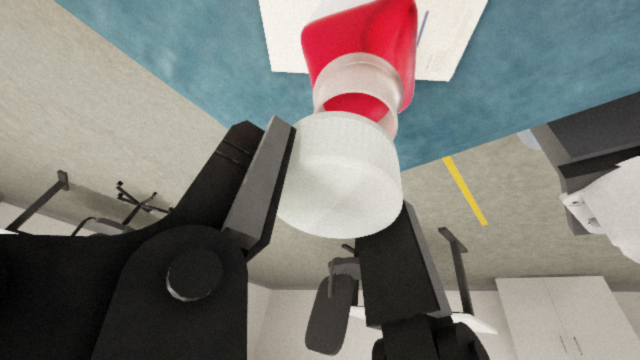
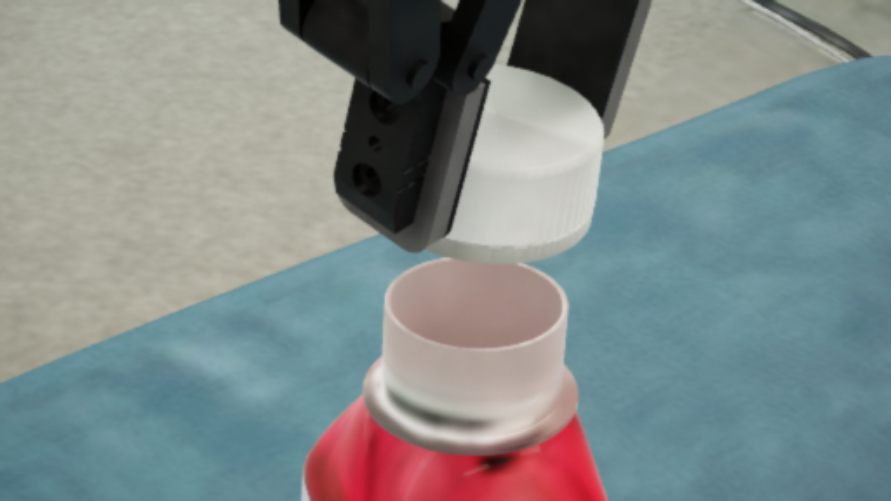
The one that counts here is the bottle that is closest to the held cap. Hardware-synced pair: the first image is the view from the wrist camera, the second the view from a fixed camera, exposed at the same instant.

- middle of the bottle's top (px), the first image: [352, 130]
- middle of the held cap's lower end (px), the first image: [336, 162]
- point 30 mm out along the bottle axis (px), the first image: [345, 191]
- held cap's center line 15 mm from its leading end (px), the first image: [332, 197]
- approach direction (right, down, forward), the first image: [0.17, -0.79, 0.59]
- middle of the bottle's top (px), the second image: [476, 301]
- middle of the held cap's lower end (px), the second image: [481, 204]
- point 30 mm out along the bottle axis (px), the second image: [482, 162]
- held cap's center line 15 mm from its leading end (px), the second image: [490, 135]
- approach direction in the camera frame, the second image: [-0.03, 0.85, 0.52]
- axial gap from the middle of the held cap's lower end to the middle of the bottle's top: 19 mm
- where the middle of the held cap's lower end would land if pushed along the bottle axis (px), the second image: [478, 288]
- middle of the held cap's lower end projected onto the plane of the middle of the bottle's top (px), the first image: [341, 128]
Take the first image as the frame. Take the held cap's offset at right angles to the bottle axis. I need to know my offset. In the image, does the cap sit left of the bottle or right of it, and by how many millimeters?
Left of it, 4 mm
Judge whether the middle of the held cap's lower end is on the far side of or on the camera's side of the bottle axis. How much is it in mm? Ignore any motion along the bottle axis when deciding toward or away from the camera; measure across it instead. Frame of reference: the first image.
0 mm
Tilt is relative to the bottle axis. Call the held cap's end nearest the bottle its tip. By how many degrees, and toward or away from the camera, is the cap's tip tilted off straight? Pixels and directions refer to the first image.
3.9 degrees, away from the camera.
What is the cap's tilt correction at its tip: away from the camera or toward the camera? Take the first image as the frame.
The tip needs 3.9° toward the camera.
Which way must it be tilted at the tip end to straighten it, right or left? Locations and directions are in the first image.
right
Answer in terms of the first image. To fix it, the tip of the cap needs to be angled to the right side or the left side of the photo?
It needs to be angled to the right side.
